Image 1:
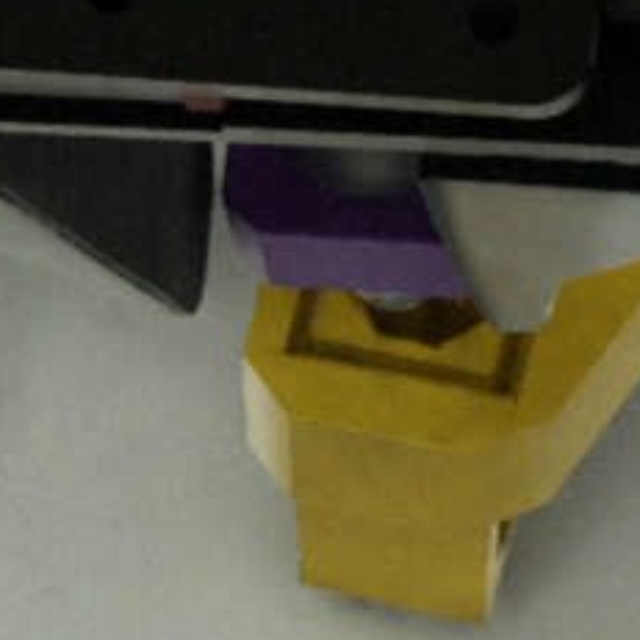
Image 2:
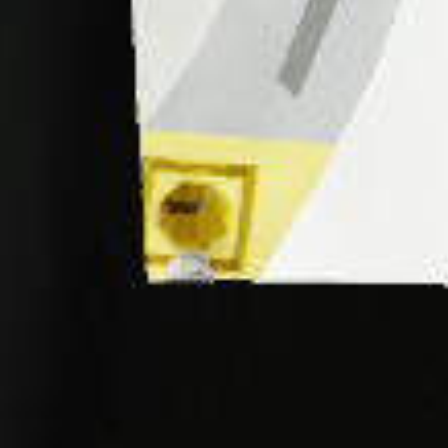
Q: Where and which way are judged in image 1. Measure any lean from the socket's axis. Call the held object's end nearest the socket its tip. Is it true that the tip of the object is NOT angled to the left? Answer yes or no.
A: yes
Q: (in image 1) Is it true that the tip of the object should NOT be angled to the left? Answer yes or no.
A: no
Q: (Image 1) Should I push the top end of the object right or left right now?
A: Right
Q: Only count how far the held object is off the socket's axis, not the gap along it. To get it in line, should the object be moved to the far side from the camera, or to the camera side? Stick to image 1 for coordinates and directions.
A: To the far side from the camera, 4.8 mm.
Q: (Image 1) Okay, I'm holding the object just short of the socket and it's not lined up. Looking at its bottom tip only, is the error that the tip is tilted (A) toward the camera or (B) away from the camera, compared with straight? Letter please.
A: B
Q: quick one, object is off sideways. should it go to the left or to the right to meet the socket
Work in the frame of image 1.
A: to the right
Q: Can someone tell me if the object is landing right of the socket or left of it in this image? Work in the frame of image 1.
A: It's landing left of it.
